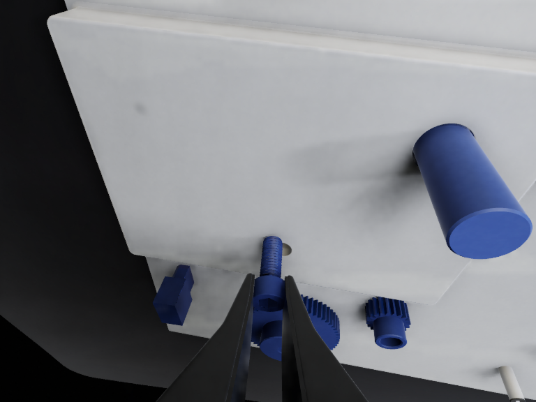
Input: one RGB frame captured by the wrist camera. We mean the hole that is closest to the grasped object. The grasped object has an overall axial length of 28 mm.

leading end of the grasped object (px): (272, 242)
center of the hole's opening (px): (281, 249)
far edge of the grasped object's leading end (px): (271, 248)
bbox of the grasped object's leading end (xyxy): [263, 235, 282, 248]
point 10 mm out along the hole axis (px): (278, 268)
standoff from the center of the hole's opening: 1.1 mm
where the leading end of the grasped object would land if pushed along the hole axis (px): (273, 240)
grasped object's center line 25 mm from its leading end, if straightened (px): (263, 293)
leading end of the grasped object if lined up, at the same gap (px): (280, 251)

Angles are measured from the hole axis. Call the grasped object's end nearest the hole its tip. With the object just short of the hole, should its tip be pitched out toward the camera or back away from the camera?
Back away from the camera

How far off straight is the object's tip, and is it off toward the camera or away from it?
2°, toward the camera

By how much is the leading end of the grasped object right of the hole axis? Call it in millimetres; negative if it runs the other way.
-4.1

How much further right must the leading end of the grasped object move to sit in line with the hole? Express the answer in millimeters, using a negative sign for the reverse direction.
4.1

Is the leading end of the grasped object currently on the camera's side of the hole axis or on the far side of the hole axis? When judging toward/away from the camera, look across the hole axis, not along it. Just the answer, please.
camera's side

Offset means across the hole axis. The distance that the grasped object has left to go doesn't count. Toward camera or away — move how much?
5.2 mm away from the camera.

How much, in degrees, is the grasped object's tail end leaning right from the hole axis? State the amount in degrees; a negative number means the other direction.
5

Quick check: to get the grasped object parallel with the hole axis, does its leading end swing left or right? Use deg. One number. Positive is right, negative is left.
5
